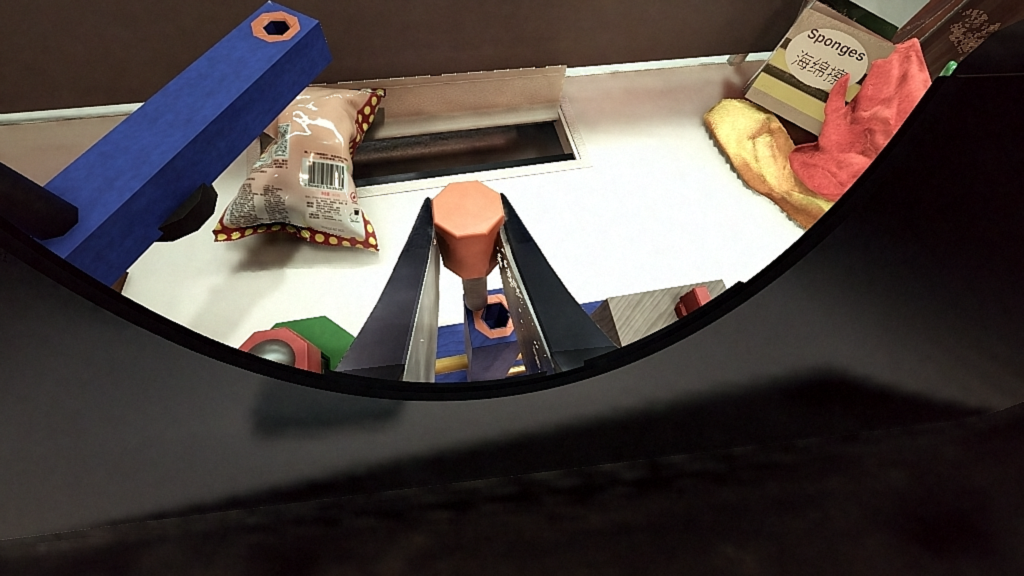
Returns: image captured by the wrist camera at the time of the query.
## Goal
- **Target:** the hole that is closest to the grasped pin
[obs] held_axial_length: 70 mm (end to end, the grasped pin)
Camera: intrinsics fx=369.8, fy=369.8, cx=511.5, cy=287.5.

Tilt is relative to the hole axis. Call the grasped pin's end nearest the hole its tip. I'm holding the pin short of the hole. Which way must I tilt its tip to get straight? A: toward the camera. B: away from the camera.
B
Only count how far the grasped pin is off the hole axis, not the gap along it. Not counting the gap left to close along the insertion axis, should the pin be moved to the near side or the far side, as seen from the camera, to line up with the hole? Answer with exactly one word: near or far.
near
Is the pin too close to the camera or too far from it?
Too far
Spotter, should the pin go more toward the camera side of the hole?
Yes
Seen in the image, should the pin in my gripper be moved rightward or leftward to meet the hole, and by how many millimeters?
Rightward, 9.1 mm
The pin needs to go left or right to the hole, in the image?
Right
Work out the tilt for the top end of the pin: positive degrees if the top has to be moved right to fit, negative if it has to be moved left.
+4°
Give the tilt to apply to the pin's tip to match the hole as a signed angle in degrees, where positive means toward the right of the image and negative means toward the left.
-4°
